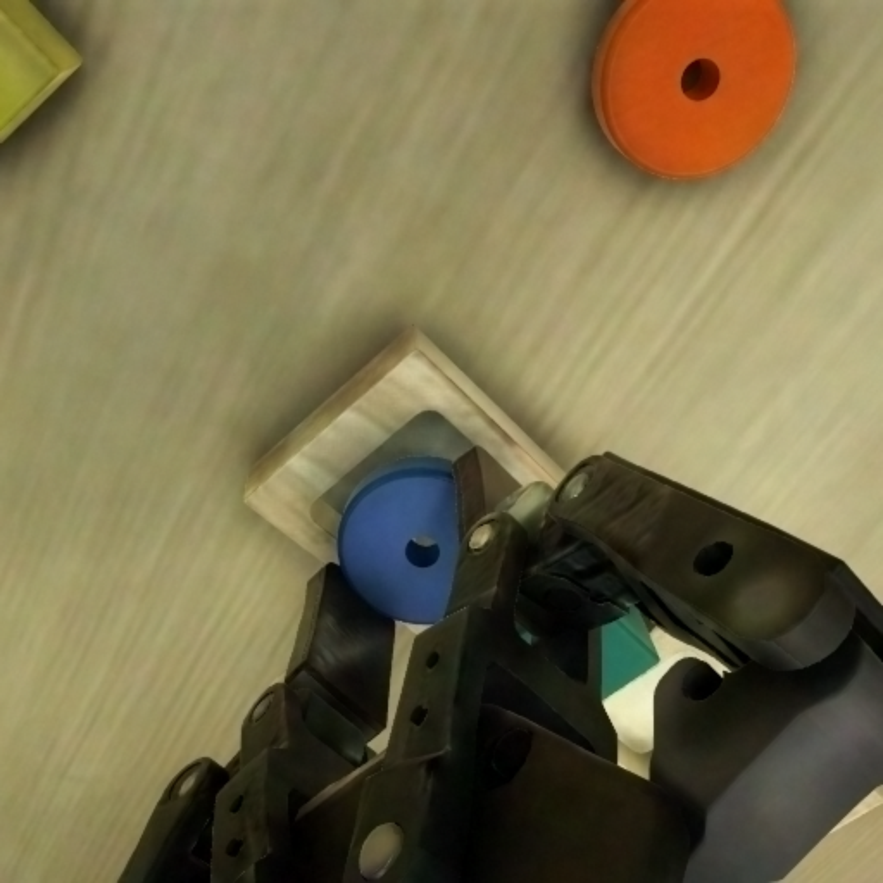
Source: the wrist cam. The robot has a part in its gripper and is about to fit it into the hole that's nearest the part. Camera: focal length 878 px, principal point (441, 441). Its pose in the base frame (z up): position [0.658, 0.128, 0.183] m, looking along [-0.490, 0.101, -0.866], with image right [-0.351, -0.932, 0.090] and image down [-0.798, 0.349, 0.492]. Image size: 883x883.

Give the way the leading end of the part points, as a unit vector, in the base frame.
[-0.21, -0.08, -0.98]
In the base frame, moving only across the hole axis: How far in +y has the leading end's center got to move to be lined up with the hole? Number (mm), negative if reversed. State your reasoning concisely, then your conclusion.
Move right ≈ 0.2 mm, along [-0.26, -0.97, 0.00]
Move away from the camera ≈ -1.6 mm, along [-0.97, 0.26, 0.00]
y: 0.2 × -0.97 + -1.6 × 0.26 = -0.6 mm
Answer: -0.6
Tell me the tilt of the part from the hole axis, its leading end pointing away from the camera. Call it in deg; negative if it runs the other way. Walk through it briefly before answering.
If it were straight, the part would be seen about 36° from end-on
It's seen about 26° from end-on
Its rear end leans 36 - 26 = 10° towards the camera, so its leading end points away from the camera
Answer: 10
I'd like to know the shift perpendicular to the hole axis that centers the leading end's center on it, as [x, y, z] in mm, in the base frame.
[1.5, -0.6, 0.0]
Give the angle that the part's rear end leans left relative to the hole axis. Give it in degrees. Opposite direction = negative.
7
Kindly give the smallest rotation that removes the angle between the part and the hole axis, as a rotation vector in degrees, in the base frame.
[5, -12, 0]
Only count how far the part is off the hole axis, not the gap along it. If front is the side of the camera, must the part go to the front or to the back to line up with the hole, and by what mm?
To the front, 1.6 mm.
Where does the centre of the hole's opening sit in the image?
(423, 510)
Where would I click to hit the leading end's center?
(425, 531)
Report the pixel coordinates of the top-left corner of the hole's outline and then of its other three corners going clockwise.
(301, 512), (430, 402), (542, 508), (418, 604)
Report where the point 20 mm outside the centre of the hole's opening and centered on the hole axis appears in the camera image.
(430, 563)
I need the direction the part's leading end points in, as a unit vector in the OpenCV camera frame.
[0.06, -0.34, 0.94]
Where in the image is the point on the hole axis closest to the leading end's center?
(425, 525)
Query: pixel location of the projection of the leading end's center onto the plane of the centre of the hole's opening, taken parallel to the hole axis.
(423, 516)
